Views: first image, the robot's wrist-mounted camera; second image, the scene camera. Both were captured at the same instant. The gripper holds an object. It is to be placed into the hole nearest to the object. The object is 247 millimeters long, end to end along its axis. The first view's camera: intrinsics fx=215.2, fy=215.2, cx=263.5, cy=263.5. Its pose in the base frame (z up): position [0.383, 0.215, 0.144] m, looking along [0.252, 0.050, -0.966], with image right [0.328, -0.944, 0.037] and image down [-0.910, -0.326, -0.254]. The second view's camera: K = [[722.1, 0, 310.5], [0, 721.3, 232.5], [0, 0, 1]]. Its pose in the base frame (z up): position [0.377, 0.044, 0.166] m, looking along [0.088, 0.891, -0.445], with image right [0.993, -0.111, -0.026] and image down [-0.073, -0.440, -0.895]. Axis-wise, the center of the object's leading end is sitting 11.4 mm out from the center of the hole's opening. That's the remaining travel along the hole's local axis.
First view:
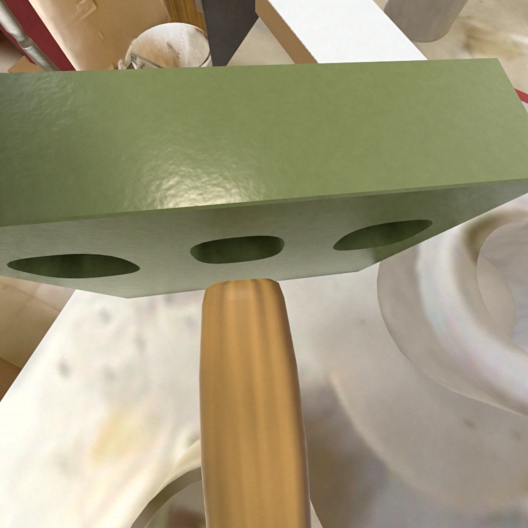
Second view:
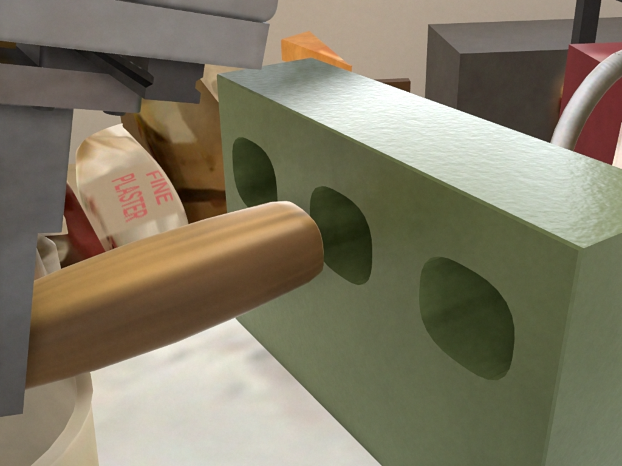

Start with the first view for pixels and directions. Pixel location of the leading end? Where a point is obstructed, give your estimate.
x=242, y=282
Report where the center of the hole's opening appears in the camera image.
x=239, y=251
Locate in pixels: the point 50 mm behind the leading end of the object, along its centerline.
x=256, y=462
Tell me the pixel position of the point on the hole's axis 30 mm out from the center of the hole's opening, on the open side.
x=248, y=342
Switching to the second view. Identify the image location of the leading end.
x=306, y=235
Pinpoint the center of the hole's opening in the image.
x=339, y=235
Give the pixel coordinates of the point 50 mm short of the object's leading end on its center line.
x=134, y=298
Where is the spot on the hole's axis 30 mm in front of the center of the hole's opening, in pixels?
x=247, y=264
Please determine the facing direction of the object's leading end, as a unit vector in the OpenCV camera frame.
[0.85, -0.31, 0.42]
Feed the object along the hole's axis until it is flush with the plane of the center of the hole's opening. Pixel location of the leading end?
x=339, y=225
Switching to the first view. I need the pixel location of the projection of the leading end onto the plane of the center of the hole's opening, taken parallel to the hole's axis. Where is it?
x=239, y=248
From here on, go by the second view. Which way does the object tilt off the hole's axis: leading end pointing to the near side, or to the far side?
near side
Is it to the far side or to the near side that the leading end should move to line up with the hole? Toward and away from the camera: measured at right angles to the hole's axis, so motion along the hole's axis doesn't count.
far side
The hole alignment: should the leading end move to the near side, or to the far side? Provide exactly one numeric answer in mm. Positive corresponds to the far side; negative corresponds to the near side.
2
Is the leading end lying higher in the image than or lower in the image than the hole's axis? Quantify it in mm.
higher, 3 mm
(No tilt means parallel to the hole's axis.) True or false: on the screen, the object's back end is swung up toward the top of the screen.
False
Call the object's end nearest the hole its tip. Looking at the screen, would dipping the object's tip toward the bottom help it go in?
Yes
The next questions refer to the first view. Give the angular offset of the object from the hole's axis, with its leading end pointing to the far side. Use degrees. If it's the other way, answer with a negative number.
-4
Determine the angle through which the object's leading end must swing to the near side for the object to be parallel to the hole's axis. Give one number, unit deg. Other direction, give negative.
-4
